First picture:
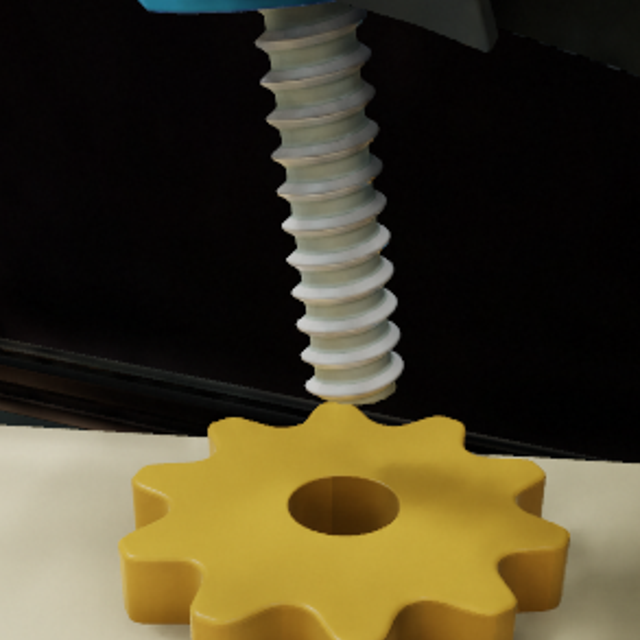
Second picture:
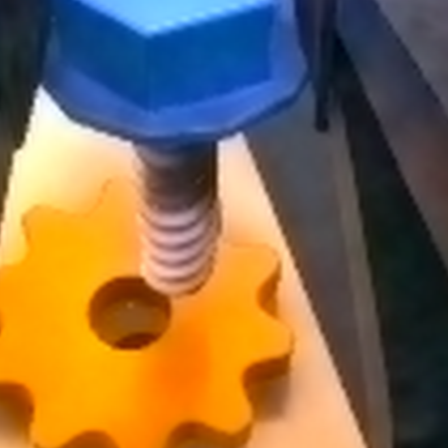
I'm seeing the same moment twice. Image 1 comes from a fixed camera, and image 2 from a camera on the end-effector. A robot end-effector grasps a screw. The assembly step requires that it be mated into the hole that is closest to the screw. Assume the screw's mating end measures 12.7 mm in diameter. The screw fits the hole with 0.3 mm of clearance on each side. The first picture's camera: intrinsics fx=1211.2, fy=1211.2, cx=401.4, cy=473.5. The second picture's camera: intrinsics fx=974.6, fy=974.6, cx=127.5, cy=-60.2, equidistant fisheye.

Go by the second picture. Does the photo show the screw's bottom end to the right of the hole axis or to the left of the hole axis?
right
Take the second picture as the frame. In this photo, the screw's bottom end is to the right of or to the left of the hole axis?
right
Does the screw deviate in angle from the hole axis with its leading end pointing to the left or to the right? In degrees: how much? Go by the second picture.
1 degree left
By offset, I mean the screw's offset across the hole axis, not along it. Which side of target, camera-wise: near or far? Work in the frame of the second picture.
Far.
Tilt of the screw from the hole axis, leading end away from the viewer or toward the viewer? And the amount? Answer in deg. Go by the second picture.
8 degrees toward
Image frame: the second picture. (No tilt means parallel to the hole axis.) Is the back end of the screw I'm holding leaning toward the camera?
No.
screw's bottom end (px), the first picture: (351, 391)
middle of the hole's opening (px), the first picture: (344, 504)
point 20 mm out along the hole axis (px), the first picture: (346, 354)
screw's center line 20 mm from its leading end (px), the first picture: (330, 232)
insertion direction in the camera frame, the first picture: [-0.04, 0.86, 0.51]
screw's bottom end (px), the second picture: (179, 268)
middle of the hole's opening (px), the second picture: (129, 312)
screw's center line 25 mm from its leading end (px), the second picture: (176, 159)
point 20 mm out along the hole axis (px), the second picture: (121, 254)
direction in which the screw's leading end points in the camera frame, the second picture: [0.05, 0.82, 0.57]
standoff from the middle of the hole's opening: 11.0 mm
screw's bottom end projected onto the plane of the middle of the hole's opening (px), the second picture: (180, 299)
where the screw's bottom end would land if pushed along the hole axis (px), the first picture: (349, 468)
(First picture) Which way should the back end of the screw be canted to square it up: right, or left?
It should be canted right.
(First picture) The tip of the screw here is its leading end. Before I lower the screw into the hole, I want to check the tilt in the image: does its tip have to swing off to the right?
No
